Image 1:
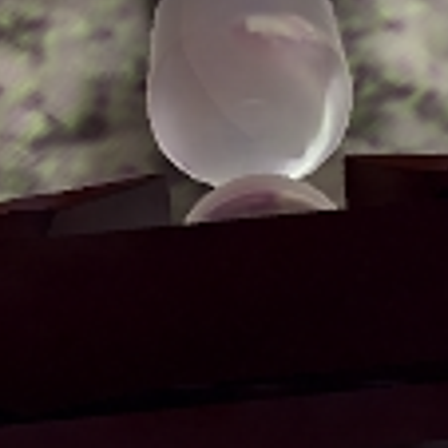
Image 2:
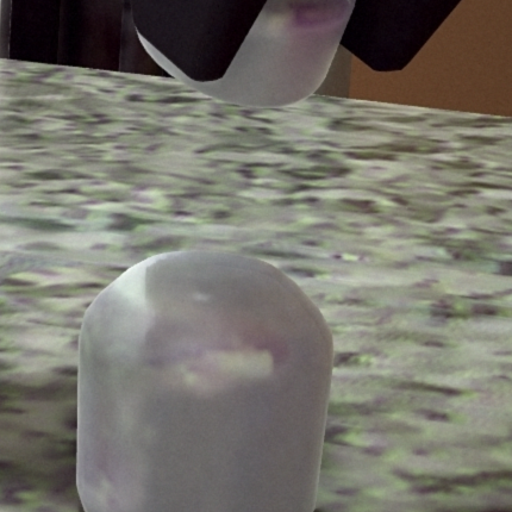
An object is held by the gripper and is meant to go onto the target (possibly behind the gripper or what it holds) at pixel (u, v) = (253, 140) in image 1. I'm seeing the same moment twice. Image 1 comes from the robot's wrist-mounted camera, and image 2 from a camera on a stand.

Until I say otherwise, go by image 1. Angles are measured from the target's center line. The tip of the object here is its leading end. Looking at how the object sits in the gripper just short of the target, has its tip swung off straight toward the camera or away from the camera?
Its tip has swung 28.9° away from the camera.
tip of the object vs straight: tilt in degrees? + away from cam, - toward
+28.9°
